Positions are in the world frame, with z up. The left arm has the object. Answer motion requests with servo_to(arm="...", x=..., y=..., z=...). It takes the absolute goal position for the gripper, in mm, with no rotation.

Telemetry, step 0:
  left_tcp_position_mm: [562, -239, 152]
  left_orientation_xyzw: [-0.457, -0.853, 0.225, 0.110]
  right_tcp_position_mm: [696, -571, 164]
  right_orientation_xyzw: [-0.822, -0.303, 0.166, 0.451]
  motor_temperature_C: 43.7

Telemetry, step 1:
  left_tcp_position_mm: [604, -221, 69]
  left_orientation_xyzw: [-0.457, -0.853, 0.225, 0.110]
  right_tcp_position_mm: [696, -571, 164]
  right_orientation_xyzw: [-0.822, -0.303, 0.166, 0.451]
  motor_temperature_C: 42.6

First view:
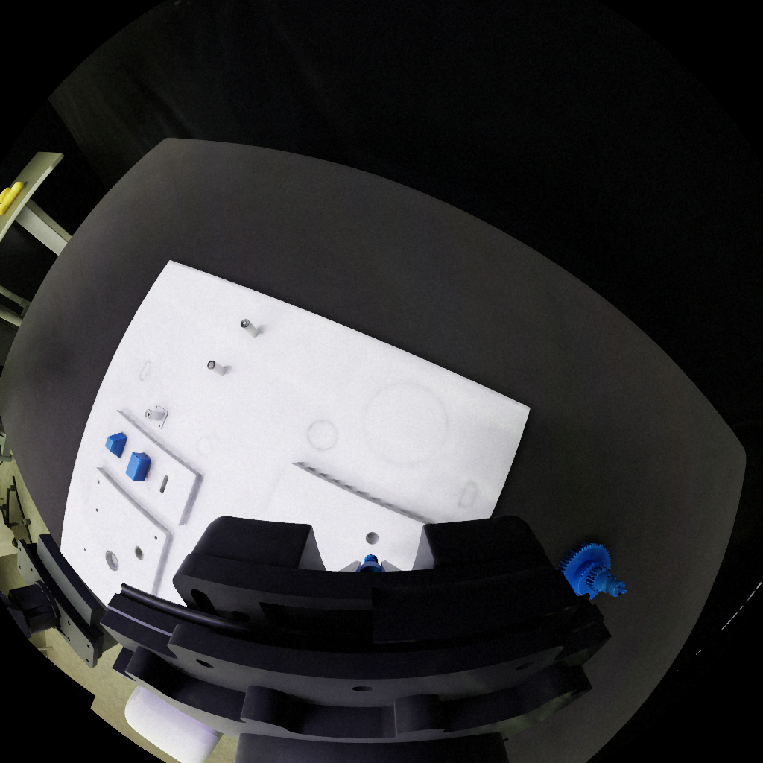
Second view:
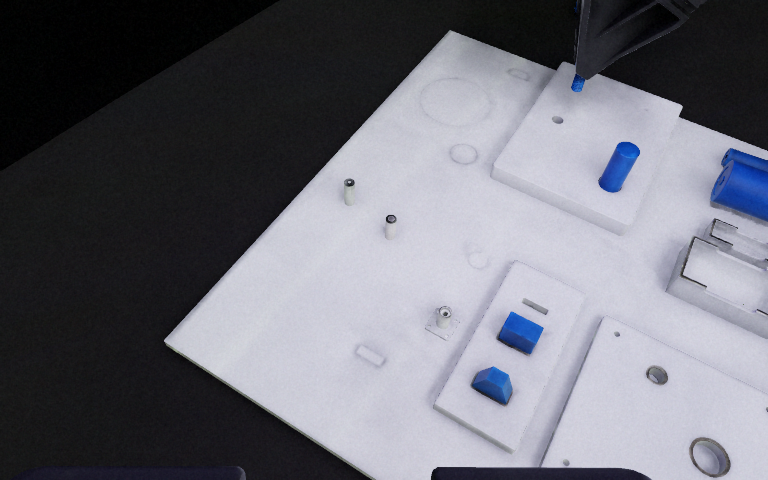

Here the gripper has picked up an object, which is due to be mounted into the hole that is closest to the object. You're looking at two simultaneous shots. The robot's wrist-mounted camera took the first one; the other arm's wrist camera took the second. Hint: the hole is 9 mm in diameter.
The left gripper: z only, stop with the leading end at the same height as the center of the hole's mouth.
servo_to(arm="left", x=604, y=-221, z=37)
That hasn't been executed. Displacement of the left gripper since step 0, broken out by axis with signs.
[42, 18, -83]
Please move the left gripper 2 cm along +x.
servo_to(arm="left", x=624, y=-221, z=69)
